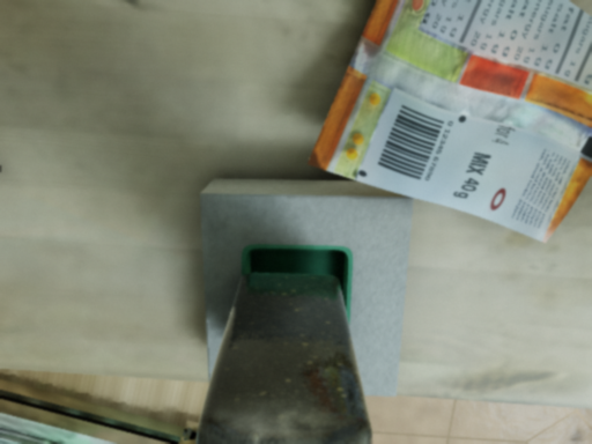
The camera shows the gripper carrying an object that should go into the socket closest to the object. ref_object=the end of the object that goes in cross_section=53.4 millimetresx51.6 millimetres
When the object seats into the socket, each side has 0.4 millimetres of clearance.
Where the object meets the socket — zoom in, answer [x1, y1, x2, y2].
[160, 164, 440, 444]
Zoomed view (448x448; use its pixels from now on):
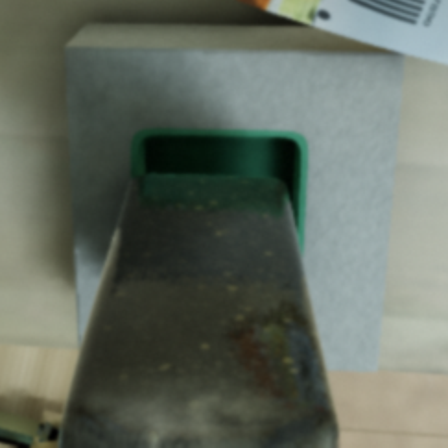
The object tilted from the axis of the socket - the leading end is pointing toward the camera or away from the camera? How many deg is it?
0°
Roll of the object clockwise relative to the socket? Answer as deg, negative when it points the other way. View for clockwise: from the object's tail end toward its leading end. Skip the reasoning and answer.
1
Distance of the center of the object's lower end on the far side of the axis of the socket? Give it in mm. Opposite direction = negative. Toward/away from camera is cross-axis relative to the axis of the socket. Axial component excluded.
12
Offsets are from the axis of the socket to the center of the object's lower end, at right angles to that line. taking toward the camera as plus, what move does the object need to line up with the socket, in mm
+12 mm
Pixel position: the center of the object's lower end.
[206, 242]
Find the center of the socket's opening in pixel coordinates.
[218, 209]
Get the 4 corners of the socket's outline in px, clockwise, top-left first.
[136, 134], [302, 137], [295, 280], [139, 276]
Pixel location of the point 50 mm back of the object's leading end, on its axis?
[203, 329]
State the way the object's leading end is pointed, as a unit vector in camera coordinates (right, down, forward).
[0.00, -0.28, 0.96]
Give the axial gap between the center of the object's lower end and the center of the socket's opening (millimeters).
1 mm
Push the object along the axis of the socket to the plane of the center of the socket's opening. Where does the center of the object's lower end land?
[206, 241]
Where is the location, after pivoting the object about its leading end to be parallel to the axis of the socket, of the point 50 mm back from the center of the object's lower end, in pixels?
[200, 328]
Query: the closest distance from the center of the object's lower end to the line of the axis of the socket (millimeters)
13 mm
